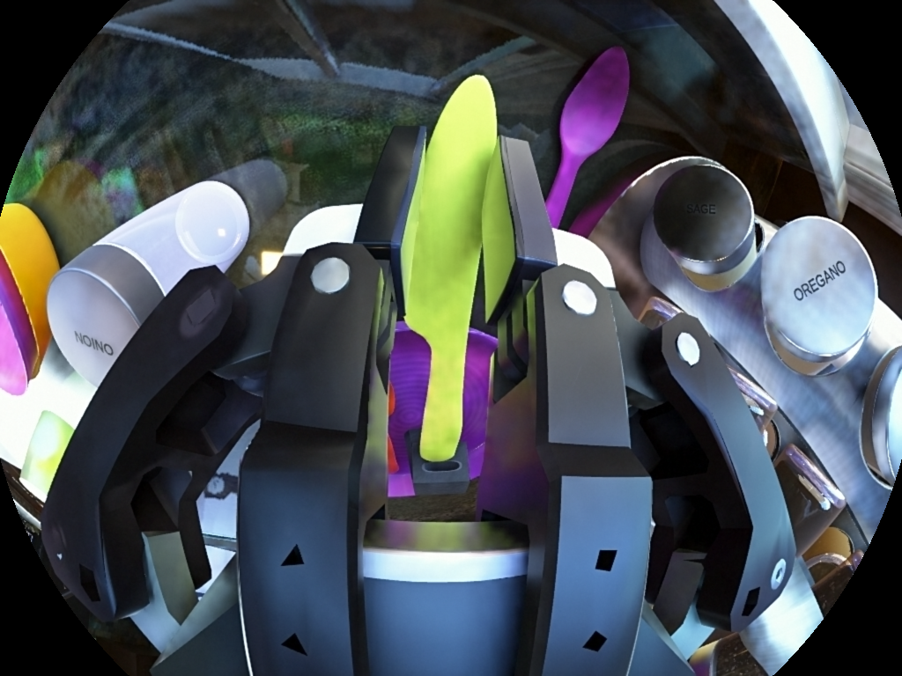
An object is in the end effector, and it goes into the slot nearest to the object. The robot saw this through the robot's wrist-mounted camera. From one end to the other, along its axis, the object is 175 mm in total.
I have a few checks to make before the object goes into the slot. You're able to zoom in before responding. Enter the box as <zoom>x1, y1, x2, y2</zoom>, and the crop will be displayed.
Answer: <zoom>380, 380, 490, 490</zoom>
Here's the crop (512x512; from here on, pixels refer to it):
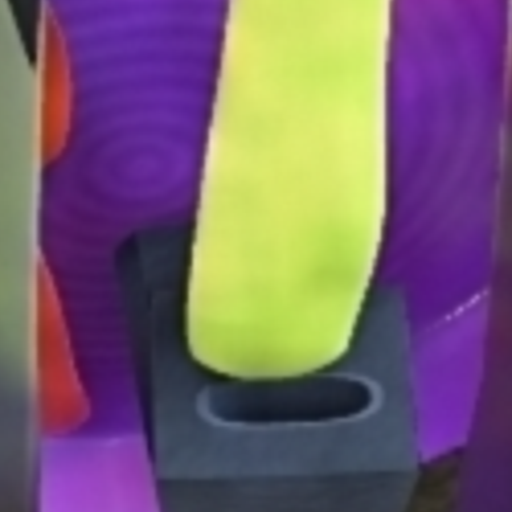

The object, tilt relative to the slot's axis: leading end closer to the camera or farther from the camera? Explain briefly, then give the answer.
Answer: If it were straight, the object would be seen about 19° from end-on
It's seen about 25° from end-on
Its back end leans 25 - 19 = 6° farther from the camera, so its leading end points closer to the camera
=> closer

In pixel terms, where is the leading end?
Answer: (268, 370)

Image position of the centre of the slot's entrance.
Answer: (289, 400)

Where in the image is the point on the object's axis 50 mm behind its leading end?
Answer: (290, 152)

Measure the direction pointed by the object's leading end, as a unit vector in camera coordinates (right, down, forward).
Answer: [-0.08, 0.72, 0.69]

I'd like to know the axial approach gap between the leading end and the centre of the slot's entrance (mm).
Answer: 10.2 mm

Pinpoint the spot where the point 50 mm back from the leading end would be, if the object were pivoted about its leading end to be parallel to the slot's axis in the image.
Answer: (281, 197)

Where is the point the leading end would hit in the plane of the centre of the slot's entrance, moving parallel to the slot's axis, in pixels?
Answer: (266, 395)
